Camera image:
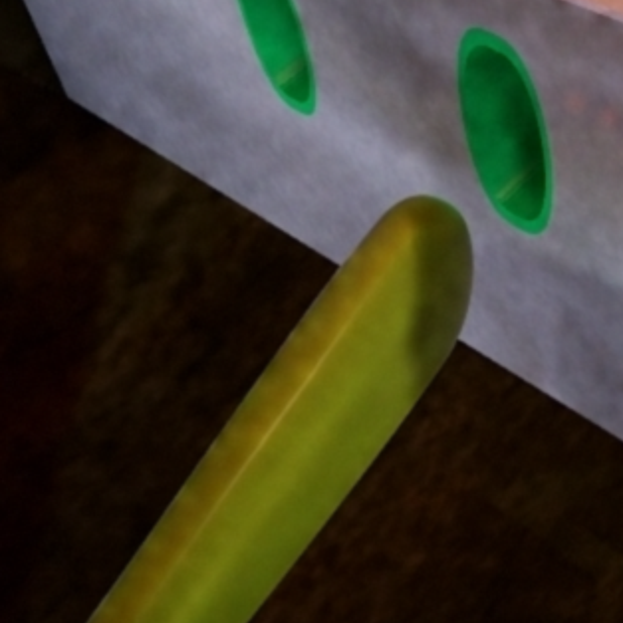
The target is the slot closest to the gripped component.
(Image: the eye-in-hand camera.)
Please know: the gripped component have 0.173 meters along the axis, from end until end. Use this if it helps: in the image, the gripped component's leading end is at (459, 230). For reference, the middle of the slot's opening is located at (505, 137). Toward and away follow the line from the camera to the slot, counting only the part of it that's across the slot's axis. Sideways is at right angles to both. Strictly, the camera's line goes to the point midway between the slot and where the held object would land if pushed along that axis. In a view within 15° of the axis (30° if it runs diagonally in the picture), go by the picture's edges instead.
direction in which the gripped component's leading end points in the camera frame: [0.52, -0.64, 0.57]
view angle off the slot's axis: 59 degrees
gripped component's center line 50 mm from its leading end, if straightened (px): (111, 543)
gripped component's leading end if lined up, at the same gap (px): (451, 184)

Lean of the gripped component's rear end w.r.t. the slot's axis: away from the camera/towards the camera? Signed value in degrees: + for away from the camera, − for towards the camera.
-8

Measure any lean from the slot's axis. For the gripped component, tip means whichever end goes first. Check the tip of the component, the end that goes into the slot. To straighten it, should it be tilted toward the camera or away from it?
Toward the camera

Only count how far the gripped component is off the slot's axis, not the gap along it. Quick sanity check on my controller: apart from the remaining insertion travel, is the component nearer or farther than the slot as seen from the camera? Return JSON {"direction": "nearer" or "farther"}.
{"direction": "farther"}

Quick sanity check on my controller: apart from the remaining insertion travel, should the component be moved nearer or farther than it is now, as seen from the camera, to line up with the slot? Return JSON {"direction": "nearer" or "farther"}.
{"direction": "nearer"}

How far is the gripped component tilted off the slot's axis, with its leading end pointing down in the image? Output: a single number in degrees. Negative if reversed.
-9

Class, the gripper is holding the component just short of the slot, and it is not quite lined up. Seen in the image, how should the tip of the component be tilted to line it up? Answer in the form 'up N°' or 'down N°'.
down 9°
